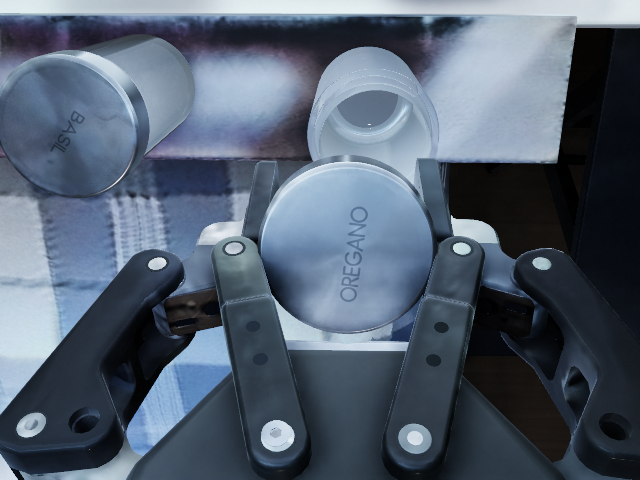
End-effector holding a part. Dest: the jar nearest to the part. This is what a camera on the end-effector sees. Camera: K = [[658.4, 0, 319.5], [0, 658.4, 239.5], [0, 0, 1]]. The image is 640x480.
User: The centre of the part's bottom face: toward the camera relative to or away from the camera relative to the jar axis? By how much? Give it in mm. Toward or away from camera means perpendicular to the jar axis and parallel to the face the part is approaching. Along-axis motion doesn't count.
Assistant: 15.5 mm away
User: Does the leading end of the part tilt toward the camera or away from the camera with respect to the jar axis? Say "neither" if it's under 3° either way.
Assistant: away
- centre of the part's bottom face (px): (346, 237)
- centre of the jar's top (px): (374, 146)
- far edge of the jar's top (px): (378, 206)
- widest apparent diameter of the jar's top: 128 px
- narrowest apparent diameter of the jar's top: 122 px
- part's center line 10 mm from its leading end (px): (347, 248)
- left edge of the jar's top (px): (311, 152)
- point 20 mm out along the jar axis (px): (377, 164)
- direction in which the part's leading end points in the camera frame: [0.03, -0.28, 0.96]
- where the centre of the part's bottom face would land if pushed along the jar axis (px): (346, 197)
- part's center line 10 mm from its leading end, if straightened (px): (347, 252)
